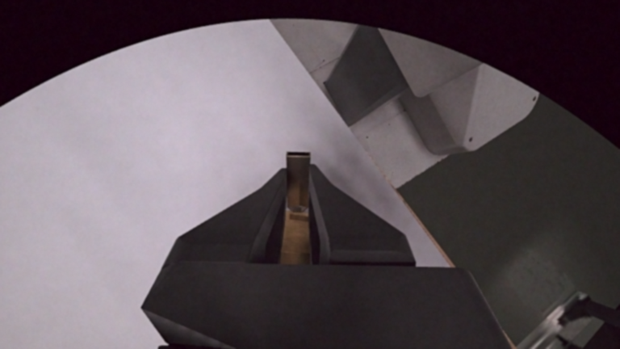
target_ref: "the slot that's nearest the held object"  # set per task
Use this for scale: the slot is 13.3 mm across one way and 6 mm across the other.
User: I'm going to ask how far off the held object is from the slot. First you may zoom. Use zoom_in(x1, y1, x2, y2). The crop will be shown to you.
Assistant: zoom_in(260, 130, 370, 240)
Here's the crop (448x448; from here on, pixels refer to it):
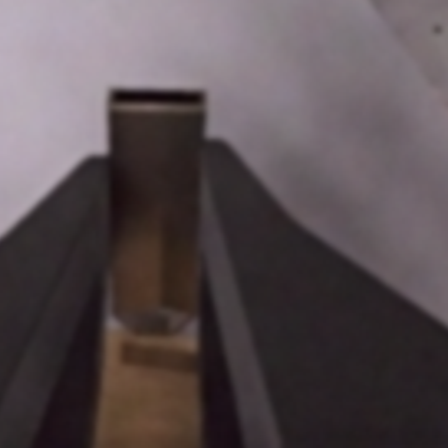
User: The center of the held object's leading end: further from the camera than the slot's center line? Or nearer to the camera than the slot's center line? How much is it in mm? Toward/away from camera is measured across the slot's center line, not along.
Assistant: 1 mm nearer
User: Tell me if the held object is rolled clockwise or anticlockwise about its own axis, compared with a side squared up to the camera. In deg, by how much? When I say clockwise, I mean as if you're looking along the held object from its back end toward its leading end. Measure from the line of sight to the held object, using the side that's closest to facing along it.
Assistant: 1 degree clockwise
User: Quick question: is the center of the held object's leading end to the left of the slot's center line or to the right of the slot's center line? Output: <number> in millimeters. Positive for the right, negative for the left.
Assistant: -3
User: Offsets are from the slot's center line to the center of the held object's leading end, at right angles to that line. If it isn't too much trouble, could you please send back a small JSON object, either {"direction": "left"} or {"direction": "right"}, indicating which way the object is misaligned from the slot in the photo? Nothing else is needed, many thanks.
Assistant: {"direction": "left"}
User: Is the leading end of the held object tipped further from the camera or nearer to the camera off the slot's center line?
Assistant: Further
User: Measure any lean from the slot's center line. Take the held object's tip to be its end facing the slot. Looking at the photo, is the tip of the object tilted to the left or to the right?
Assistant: To the right.
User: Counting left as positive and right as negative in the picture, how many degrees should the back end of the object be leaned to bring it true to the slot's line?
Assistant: -7°
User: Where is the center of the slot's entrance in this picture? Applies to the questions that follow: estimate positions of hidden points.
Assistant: (167, 358)
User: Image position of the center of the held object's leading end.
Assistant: (154, 326)
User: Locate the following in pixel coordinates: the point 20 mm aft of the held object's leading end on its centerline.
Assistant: (155, 213)
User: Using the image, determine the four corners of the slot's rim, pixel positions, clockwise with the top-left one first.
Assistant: (121, 342), (212, 353), (214, 376), (120, 364)
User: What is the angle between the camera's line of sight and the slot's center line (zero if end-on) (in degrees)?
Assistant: 59
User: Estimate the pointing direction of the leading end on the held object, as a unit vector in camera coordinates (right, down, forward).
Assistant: [-0.04, 0.81, 0.59]
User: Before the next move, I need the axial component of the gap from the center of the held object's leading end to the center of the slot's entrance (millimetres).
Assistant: 5
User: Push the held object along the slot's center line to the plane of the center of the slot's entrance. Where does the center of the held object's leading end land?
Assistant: (148, 357)
